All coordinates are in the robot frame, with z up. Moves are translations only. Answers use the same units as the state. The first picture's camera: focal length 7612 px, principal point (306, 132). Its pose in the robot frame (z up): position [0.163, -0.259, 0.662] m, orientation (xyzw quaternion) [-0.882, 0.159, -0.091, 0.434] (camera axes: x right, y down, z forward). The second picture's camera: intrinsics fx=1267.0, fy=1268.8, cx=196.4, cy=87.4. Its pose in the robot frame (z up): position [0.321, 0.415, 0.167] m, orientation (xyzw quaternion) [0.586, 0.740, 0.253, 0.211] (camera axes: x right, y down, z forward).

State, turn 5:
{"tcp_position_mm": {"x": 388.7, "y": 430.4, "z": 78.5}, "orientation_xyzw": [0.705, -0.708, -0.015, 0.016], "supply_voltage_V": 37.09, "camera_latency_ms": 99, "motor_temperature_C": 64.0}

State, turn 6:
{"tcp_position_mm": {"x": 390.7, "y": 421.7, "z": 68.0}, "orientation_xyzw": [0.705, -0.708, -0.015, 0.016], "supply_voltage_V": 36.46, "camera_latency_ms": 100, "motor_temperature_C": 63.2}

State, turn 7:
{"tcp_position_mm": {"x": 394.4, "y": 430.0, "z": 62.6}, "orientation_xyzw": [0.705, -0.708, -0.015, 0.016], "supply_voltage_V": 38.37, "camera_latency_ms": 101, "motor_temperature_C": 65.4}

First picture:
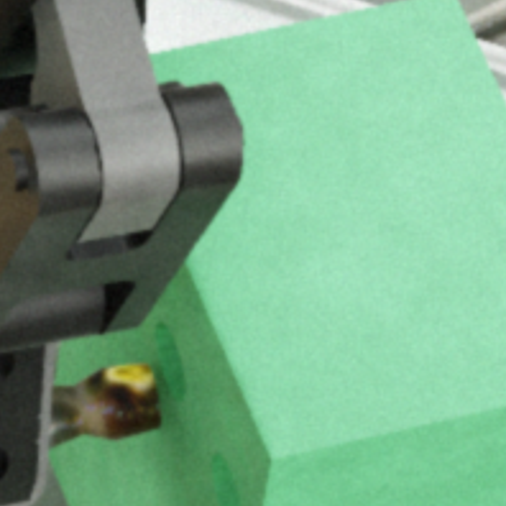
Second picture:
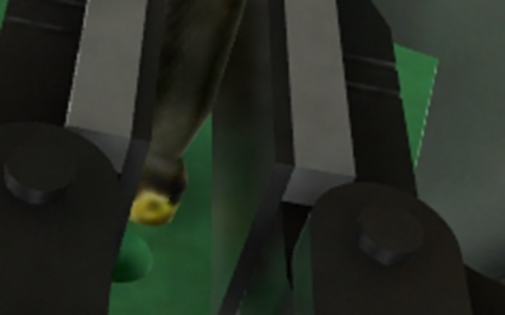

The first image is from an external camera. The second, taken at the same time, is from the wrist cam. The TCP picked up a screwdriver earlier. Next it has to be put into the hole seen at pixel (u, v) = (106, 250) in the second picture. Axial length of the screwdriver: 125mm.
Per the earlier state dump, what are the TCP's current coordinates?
{"x": 394.4, "y": 430.0, "z": 62.6}
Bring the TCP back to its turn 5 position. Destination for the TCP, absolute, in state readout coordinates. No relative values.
{"x": 388.7, "y": 430.4, "z": 78.5}
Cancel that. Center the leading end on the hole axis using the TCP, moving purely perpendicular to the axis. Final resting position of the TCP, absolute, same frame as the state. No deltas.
{"x": 394.4, "y": 426.9, "z": 70.1}
